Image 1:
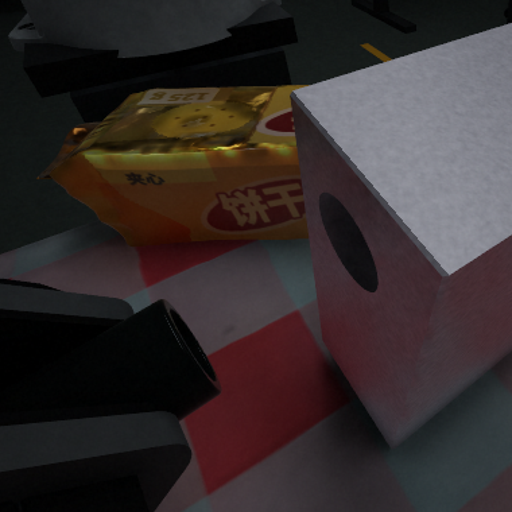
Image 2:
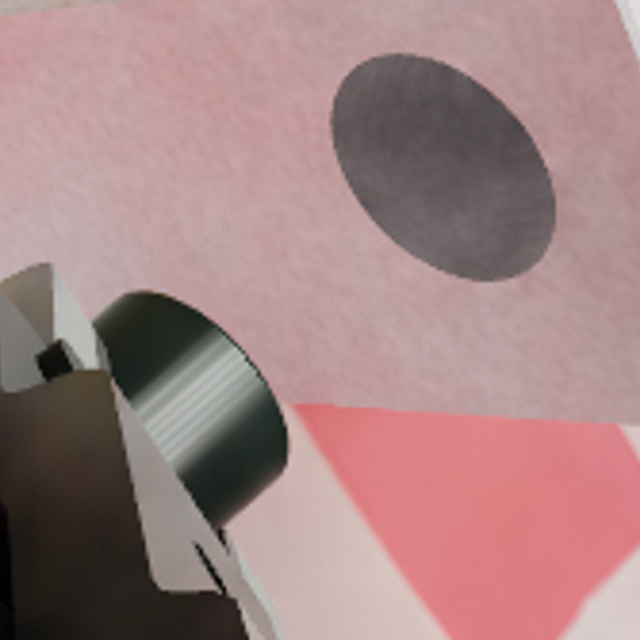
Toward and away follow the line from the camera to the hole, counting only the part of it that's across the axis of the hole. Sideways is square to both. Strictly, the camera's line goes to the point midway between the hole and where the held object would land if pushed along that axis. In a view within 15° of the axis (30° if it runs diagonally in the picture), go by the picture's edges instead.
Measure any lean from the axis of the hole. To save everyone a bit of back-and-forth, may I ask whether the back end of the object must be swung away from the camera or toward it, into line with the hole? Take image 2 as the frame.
Toward
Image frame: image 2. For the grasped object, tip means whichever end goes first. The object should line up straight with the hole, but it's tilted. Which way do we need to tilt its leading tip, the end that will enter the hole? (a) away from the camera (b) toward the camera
a
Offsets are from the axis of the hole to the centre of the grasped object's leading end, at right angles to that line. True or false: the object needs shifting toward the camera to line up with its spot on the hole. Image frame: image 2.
True
